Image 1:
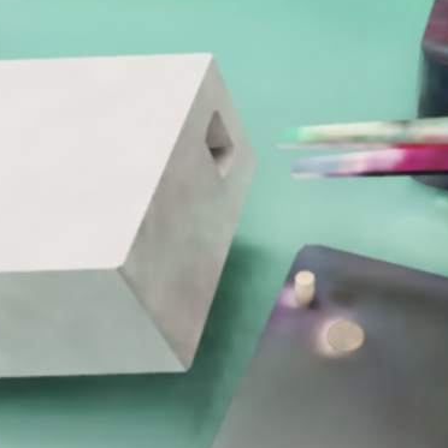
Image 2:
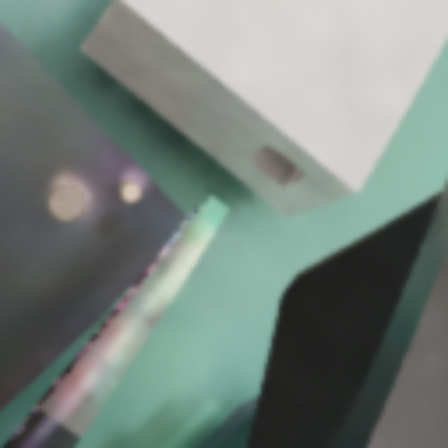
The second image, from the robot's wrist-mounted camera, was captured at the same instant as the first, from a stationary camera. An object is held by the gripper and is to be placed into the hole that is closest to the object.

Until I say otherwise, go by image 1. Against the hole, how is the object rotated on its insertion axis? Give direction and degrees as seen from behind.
Anticlockwise 4.6°
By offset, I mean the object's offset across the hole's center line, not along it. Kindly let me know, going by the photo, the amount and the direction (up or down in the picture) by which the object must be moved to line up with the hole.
Up, 2 mm
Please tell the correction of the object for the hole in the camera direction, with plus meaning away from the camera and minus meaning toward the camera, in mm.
+5 mm
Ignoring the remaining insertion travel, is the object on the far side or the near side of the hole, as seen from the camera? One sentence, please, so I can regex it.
It is on the near side.
